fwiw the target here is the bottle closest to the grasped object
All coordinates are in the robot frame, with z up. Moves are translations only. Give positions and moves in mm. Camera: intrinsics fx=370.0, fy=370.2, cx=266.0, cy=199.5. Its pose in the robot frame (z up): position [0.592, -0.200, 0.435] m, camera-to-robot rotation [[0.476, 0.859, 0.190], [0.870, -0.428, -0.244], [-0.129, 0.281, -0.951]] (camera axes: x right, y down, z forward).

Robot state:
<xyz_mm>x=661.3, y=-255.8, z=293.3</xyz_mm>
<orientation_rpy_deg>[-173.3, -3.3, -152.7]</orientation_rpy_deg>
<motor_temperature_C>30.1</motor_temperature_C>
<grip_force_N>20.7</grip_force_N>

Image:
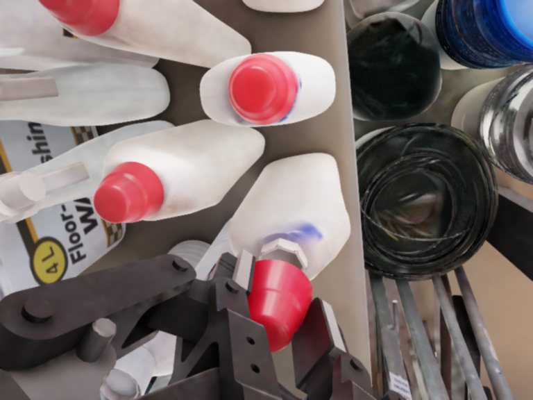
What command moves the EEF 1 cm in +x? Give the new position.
x=671.3, y=-255.8, z=293.3
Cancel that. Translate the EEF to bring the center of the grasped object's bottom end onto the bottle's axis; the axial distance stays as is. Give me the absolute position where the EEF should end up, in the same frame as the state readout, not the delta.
x=667.9, y=-259.7, z=293.3
